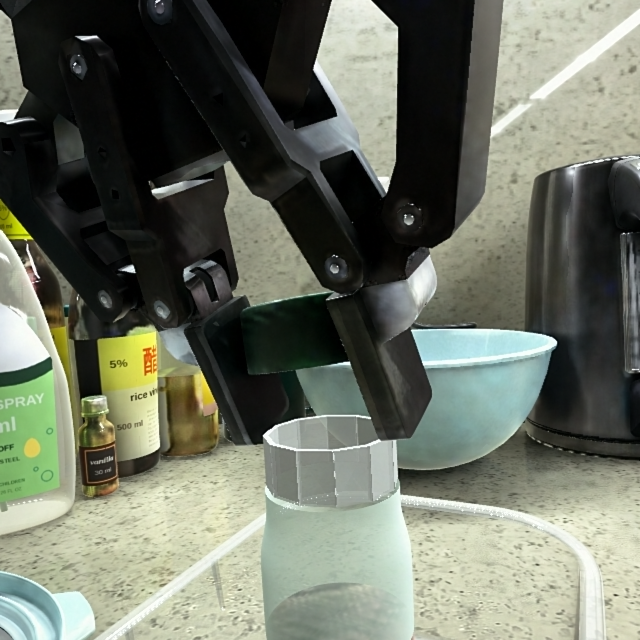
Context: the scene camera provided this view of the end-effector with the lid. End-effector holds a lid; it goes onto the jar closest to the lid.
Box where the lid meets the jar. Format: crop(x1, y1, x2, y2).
crop(210, 260, 470, 520)
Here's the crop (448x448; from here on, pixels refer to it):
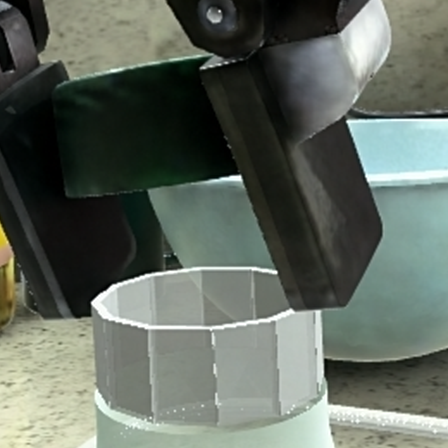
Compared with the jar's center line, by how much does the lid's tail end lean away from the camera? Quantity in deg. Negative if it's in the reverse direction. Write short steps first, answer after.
If it were straight, the lid would be seen about 81° from end-on
It's seen about 87° from end-on
Its tail end leans 87 - 81 = 6° away from the camera, so its leading end points toward the camera
So: 6
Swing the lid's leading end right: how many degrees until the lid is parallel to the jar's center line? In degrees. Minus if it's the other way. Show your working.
Leading end at (197, 177)
10 mm back along its center line: (187, 115)
If it were straight, that would be at (193, 114)
The difference has a component of 6.5 px left
At about 6.36 px/mm, that's 6.5 / 6.36 = 1.0 mm
Its tail end leans asin(1.0 / 10) = 6° that way, so its leading end points right
So: -6
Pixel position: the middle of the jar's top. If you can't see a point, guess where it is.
(205, 294)
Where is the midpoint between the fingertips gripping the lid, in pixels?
(210, 289)
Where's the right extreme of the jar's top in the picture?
(318, 288)
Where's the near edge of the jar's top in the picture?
(207, 329)
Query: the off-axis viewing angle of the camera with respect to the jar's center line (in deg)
75°
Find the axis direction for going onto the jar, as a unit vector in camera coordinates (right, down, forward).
[0.06, 1.00, 0.07]
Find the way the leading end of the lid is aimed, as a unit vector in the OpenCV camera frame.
[0.16, 0.99, -0.03]
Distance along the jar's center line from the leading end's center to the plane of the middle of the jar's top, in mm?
18.8 mm
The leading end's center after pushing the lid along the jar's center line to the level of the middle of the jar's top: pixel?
(203, 295)
